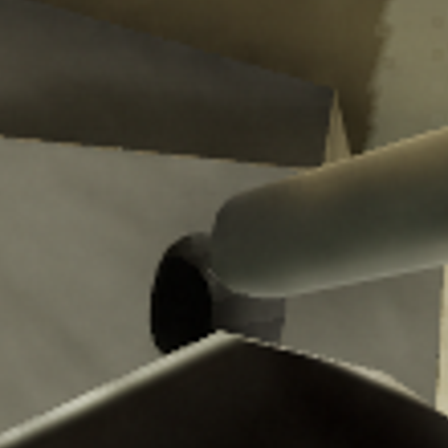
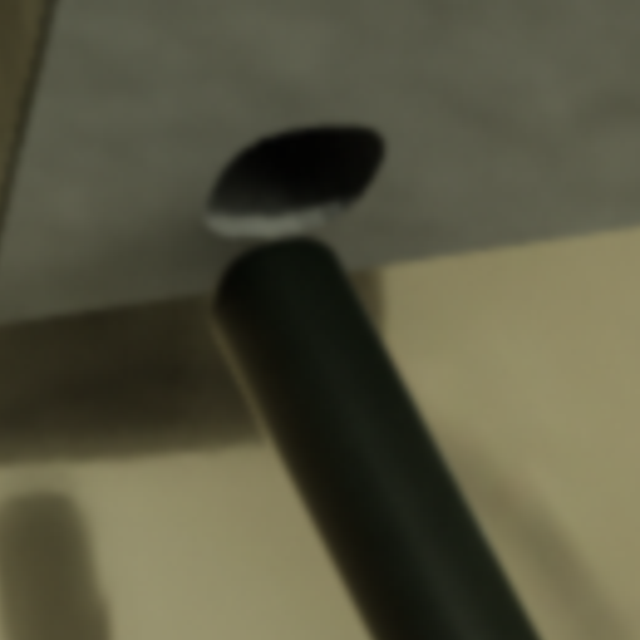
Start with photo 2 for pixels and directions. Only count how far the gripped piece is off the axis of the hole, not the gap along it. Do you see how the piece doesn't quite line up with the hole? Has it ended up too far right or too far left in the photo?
It's ended up too far left.
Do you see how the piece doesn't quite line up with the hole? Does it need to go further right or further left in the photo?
It needs to go further right.
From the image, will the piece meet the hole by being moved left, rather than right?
No
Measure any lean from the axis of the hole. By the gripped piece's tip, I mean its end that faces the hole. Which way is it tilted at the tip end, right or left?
left
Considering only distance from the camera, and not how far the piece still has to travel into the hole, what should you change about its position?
Move it closer to the camera
